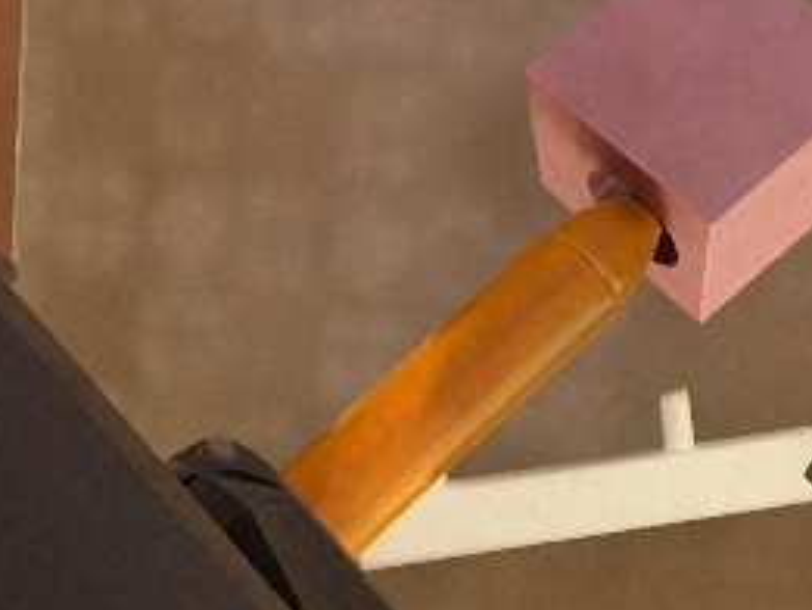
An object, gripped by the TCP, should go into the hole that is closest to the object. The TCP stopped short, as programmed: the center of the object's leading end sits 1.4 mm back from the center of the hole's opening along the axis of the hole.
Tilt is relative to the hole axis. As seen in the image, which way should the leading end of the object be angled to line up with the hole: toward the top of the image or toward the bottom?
bottom
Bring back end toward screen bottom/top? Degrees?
Toward screen top, 2°
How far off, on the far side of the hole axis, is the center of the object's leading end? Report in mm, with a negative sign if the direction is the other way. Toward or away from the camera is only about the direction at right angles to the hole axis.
-8.3
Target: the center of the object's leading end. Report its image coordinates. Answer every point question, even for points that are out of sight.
(641, 214)
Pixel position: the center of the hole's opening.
(631, 219)
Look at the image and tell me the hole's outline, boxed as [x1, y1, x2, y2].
[587, 171, 678, 266]
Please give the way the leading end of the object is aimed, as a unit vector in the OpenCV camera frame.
[0.75, -0.65, 0.14]
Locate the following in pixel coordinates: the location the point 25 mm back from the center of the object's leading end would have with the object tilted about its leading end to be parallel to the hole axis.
(493, 341)
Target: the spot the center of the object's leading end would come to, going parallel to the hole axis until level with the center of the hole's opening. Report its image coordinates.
(649, 207)
